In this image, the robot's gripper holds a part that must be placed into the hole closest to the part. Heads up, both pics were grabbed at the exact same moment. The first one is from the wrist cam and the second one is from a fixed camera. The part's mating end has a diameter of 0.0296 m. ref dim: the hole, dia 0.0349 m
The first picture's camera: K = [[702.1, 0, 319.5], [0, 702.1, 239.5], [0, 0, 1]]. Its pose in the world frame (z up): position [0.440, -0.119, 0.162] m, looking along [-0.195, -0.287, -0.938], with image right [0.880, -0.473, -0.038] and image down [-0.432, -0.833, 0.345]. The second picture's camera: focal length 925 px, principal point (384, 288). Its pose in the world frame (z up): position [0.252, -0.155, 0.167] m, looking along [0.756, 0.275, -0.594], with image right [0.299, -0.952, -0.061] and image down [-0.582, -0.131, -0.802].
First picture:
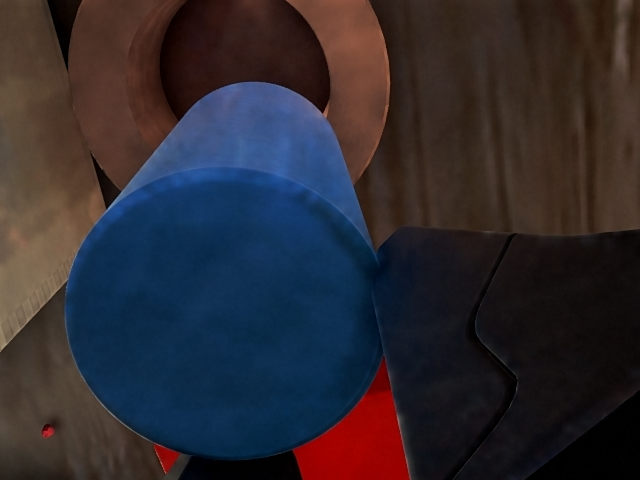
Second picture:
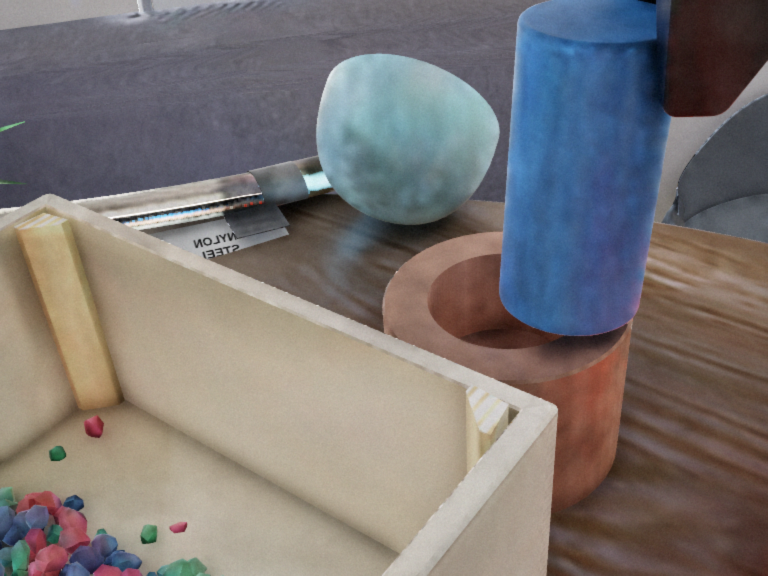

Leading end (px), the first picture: (255, 168)
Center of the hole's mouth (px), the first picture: (227, 88)
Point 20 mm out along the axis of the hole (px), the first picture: (205, 108)
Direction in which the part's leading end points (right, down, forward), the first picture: [-0.04, -0.33, 0.94]
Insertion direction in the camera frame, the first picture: [0.04, -0.35, 0.94]
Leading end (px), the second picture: (568, 297)
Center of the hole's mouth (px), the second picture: (505, 298)
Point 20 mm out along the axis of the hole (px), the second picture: (507, 222)
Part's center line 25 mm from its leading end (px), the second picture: (579, 192)
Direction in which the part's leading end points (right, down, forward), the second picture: [0.01, 0.84, 0.54]
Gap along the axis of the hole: 4 mm
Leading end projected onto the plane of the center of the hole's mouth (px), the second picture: (567, 311)
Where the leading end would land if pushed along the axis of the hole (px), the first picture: (258, 163)
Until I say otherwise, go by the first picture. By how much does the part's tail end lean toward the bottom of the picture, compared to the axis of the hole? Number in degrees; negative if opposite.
-1
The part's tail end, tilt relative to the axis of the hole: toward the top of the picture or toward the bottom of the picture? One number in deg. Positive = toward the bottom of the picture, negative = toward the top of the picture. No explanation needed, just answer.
-1
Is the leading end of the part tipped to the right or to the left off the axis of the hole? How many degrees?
5° left
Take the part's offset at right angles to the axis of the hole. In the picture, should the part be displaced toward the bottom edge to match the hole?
No
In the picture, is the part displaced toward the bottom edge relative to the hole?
Yes
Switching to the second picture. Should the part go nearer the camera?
No
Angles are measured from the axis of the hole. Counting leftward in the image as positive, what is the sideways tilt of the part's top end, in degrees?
-2°
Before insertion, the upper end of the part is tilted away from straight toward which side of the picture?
Right
